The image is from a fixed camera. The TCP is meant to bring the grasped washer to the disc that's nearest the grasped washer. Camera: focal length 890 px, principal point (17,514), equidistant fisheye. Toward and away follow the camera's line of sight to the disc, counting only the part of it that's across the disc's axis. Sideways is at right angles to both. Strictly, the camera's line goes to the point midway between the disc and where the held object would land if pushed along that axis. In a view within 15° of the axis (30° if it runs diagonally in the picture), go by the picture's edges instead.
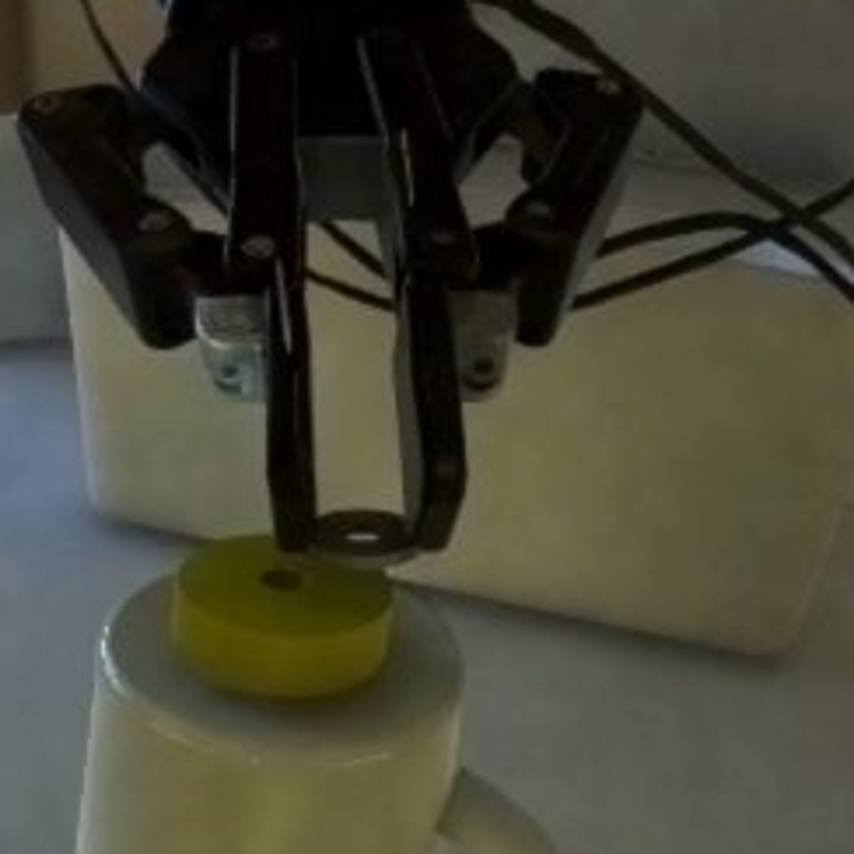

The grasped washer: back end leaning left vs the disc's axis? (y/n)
yes
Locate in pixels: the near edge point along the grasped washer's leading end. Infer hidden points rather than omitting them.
(362,569)
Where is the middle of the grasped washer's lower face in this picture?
(362,543)
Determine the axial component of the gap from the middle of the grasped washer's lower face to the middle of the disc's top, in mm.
8.3 mm
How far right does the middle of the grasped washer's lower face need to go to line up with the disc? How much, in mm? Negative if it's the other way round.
-11.8
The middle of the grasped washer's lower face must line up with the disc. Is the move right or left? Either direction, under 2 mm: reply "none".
left
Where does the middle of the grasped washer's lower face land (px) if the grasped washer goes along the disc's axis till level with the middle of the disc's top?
(356,590)
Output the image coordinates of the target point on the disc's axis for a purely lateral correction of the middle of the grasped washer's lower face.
(288,532)
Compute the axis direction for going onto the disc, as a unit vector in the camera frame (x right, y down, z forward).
[0.05, 0.92, 0.40]
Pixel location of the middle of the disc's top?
(285,578)
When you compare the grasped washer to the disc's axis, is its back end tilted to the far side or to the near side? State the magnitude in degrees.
far side, 1°
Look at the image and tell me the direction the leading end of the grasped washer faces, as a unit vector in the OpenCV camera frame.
[0.12, 0.93, 0.35]
